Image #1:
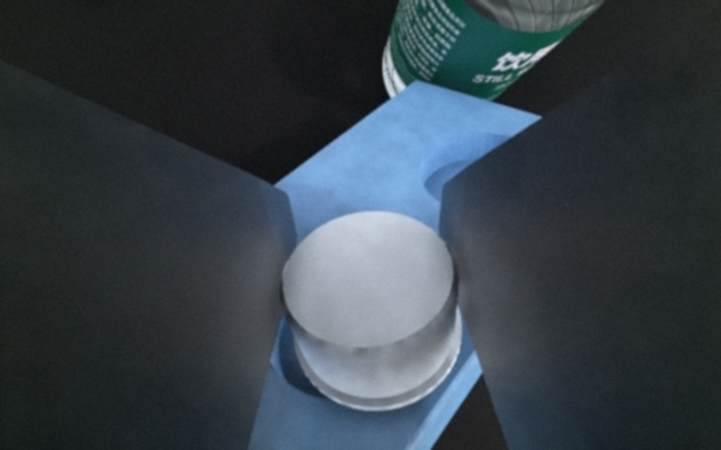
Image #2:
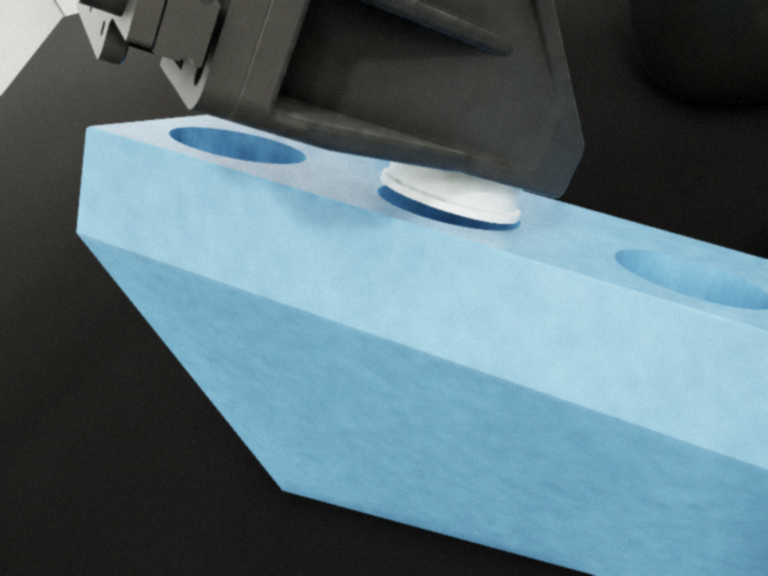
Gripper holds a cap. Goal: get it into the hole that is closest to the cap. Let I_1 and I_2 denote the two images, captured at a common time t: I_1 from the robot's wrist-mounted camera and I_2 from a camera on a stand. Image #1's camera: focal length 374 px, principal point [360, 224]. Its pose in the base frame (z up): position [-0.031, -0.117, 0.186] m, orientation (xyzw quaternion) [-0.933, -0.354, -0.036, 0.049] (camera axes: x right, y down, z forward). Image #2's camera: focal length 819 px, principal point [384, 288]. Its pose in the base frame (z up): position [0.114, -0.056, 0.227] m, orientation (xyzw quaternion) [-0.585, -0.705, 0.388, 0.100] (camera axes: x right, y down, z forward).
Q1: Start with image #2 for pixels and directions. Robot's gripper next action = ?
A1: Tilt the cap's back end 4 degrees left, pivoting on its leading end. Shift the cap 8.7 mm farther from the camera. Then guide it straight in.

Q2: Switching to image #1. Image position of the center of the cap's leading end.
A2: [376, 324]

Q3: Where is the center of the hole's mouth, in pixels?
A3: [343, 314]

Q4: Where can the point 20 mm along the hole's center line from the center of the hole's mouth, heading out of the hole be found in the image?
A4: [323, 259]

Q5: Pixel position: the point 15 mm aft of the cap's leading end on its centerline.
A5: [367, 277]

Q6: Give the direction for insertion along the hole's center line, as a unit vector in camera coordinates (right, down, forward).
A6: [0.13, 0.66, 0.74]

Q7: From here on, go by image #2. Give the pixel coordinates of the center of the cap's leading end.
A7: [449, 198]

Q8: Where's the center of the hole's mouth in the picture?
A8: [449, 206]

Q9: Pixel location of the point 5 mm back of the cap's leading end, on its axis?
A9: [456, 176]

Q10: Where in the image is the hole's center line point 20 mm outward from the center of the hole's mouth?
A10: [470, 121]

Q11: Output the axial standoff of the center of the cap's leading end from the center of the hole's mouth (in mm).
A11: 3.7 mm

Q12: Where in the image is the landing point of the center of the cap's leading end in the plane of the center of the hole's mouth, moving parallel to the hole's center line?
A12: [445, 213]

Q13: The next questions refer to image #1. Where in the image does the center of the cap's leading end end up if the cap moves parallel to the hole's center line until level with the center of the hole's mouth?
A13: [378, 332]

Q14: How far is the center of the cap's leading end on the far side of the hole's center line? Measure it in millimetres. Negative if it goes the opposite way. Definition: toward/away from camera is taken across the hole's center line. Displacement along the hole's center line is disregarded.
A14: -6.4

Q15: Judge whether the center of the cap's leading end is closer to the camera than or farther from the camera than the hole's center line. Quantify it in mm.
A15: Closer, 6.4 mm
